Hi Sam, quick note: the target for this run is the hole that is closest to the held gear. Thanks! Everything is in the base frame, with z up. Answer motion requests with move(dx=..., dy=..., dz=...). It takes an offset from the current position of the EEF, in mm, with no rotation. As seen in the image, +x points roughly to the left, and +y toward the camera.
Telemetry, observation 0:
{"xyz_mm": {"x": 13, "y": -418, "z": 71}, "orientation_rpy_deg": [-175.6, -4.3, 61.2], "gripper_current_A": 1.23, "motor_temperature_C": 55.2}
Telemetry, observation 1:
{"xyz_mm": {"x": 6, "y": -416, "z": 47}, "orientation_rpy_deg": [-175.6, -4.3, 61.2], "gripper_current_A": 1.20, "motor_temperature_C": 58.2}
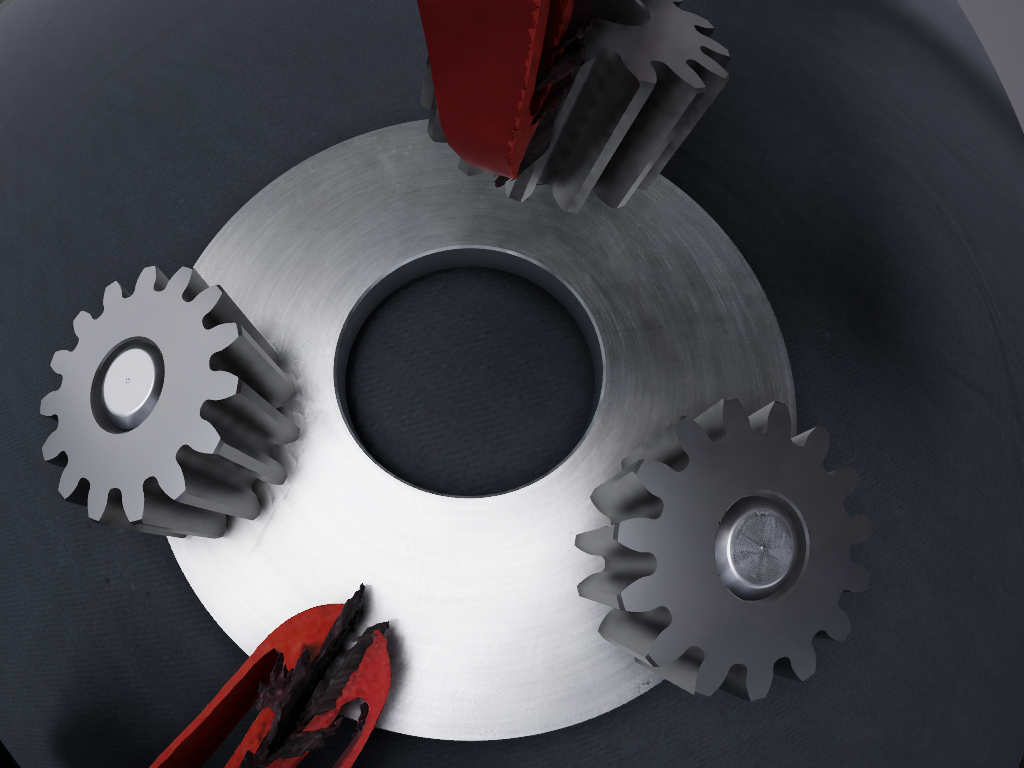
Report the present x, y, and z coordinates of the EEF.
{"x": 6, "y": -416, "z": 47}
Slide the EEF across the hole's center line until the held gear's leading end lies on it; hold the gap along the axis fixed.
move(dx=12, dy=33, dz=0)
